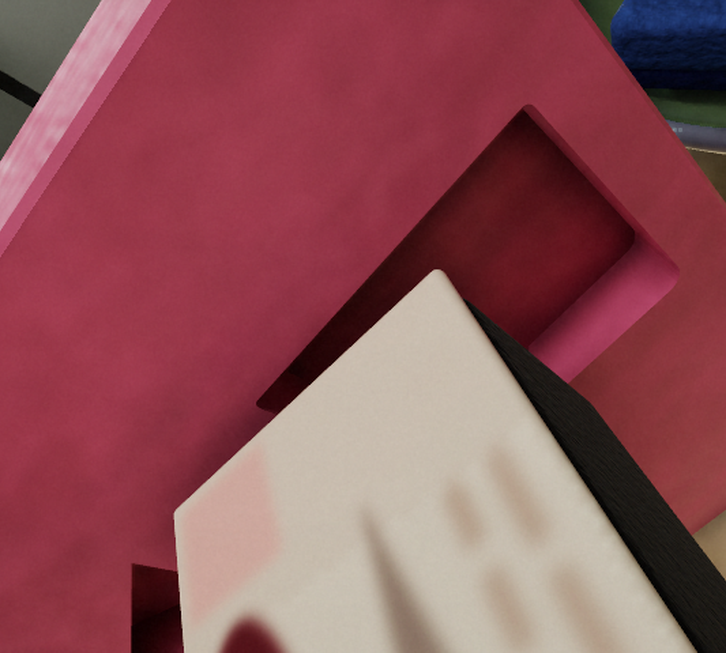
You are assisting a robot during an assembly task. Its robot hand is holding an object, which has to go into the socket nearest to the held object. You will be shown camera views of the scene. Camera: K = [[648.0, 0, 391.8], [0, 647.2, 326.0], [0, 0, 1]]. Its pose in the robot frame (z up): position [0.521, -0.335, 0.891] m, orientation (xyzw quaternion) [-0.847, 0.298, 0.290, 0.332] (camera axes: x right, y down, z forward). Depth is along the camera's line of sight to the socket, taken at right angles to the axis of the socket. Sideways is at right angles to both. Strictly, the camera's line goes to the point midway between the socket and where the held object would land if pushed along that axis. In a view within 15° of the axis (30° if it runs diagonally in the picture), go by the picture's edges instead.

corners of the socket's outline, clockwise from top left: (528, 100), (688, 274), (456, 484), (252, 405)

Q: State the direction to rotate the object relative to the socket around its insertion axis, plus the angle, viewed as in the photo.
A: counterclockwise, 4°

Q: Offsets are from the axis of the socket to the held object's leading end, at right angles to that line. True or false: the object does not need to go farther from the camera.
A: True

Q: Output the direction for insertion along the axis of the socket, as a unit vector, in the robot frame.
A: [0.00, 1.00, 0.00]
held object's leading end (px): (394, 447)
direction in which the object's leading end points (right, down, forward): [-0.31, -0.61, 0.73]
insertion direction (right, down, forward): [-0.31, -0.60, 0.74]
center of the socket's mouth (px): (484, 335)

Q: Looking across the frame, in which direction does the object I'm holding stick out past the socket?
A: To the left.

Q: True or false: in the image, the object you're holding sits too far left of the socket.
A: True

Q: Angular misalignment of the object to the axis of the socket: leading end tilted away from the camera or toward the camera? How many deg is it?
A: 1° toward

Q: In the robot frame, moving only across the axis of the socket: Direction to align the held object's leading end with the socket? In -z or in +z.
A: -z

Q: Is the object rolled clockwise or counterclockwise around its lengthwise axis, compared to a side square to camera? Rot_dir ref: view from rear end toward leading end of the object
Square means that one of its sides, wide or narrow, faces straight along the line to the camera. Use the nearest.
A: counterclockwise
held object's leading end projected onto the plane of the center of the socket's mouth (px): (378, 411)
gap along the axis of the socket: 7.4 mm
